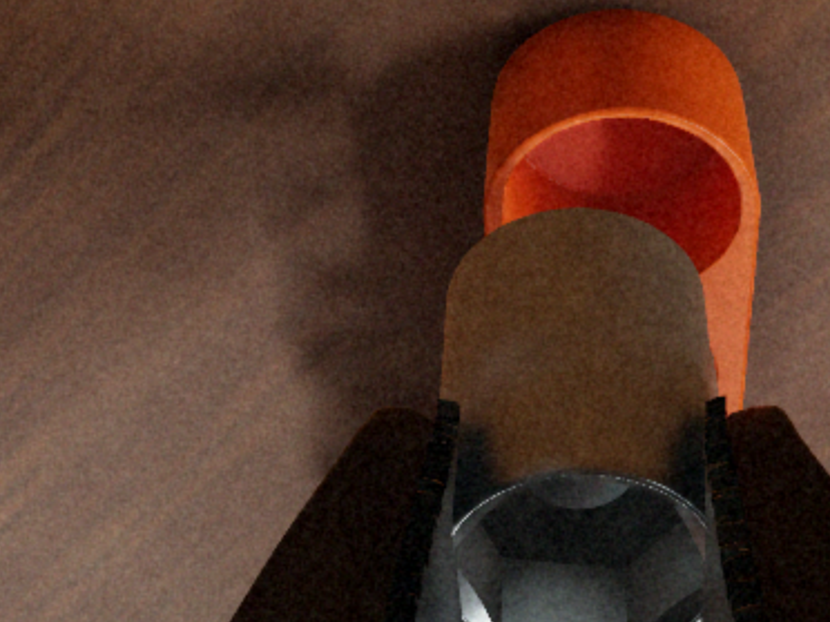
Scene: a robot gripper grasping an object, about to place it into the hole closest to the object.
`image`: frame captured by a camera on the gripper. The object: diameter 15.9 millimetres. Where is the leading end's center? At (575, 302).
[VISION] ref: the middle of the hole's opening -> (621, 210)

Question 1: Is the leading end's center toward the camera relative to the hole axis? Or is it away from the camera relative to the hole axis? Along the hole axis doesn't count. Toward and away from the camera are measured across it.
Toward

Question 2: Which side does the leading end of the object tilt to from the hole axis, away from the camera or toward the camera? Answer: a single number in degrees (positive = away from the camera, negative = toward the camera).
3

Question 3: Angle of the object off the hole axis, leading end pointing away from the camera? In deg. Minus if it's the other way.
3

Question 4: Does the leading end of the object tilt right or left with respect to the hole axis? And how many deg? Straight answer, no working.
1 degree left

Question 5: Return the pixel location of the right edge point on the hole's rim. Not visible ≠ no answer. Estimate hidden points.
(741, 207)

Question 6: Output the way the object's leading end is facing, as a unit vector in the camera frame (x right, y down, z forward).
[0.00, -0.54, 0.84]

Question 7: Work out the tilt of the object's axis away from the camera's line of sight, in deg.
42

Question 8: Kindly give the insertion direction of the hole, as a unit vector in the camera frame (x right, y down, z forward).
[0.01, -0.58, 0.82]

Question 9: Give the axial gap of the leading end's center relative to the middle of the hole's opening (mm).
11.5

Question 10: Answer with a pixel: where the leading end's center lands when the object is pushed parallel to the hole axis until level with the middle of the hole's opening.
(573, 178)

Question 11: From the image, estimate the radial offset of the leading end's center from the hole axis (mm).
4.4
